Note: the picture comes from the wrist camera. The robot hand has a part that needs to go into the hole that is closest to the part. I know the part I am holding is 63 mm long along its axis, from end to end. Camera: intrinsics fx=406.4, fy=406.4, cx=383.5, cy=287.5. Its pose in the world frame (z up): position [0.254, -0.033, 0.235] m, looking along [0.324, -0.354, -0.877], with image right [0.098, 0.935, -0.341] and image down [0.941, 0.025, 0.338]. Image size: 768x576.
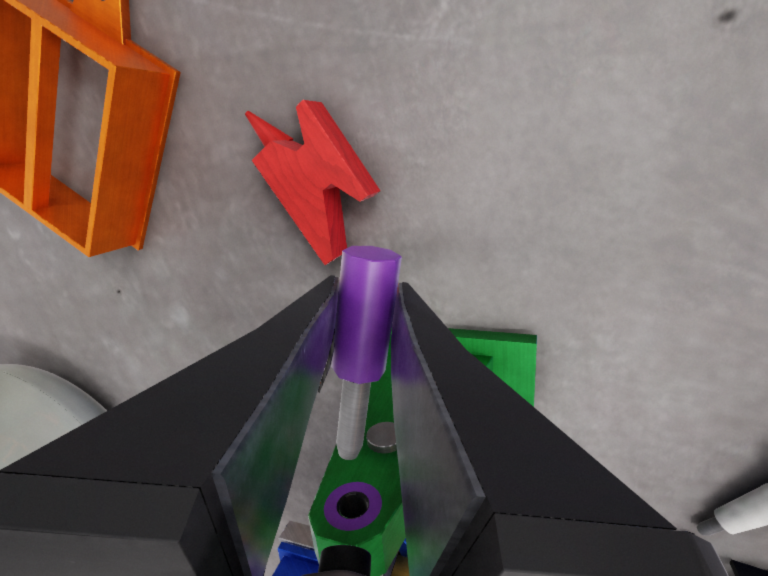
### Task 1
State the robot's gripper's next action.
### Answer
Tilt the part's back end 12° to the left and 3° further from the camera, pivoting on its leading end. Shift the part 1 mm to the left and 3 mm nearer to the camera. Then guide it straight in.

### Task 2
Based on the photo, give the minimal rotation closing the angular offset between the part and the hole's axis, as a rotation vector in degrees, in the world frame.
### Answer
[0, 4, 12]

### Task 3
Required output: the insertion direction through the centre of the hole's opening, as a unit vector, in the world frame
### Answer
[1.00, 0.00, 0.01]

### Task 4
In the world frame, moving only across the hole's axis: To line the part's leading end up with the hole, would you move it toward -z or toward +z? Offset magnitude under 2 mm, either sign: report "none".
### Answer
+z

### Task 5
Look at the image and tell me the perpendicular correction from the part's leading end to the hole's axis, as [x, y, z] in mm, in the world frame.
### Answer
[0.0, 0.6, 2.8]
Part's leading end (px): (348, 453)
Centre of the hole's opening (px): (353, 504)
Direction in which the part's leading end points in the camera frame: [-0.13, 0.94, 0.32]
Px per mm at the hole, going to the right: 3.3
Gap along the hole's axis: 17 mm
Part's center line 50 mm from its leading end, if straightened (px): (325, 299)
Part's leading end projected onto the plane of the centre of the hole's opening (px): (354, 497)
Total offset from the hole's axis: 3 mm
